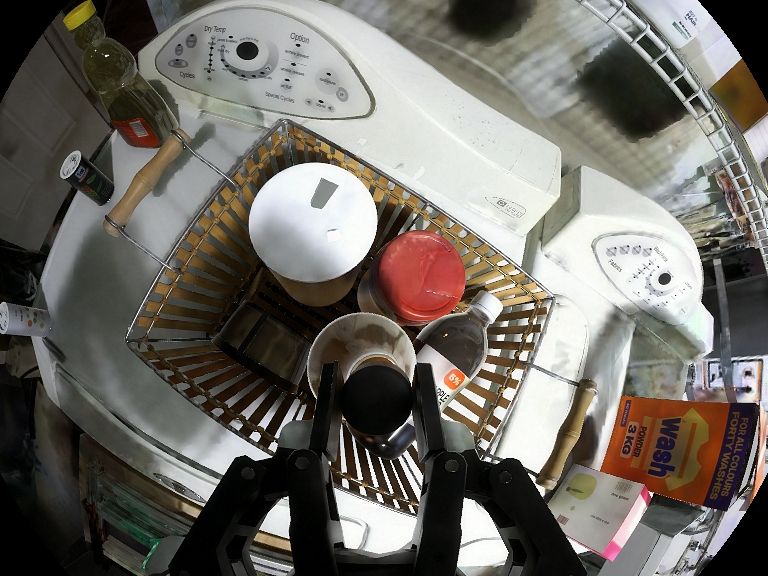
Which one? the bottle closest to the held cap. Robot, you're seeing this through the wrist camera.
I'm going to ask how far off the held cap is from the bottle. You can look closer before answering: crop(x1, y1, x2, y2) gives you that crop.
crop(300, 320, 440, 460)
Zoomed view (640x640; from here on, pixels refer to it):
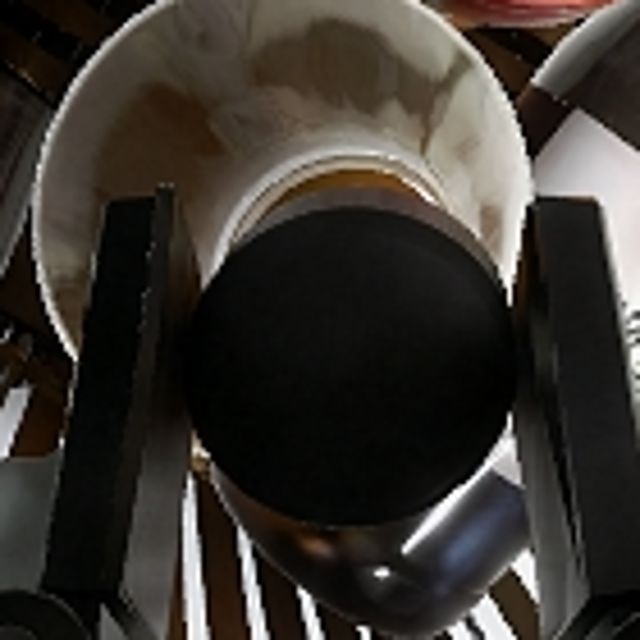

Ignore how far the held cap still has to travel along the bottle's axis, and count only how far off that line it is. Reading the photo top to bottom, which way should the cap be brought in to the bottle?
Toward the top

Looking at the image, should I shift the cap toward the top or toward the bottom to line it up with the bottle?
Shift it toward the top of the image.

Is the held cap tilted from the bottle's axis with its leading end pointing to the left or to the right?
Right

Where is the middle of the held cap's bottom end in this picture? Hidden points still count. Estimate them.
(356, 338)

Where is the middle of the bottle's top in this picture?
(351, 283)

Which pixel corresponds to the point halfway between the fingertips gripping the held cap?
(353, 238)

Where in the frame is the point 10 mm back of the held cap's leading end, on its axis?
(352, 363)

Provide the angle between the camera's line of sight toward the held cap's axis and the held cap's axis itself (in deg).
13 degrees

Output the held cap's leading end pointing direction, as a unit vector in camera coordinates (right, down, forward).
[0.01, 0.14, 0.99]

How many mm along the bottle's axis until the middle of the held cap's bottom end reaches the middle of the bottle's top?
Hard to tell when looking along the axis: roughly 0 to 10 mm. A side view would help.

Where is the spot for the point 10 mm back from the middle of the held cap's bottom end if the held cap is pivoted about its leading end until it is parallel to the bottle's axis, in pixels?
(377, 359)

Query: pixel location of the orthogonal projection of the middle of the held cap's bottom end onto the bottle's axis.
(360, 290)
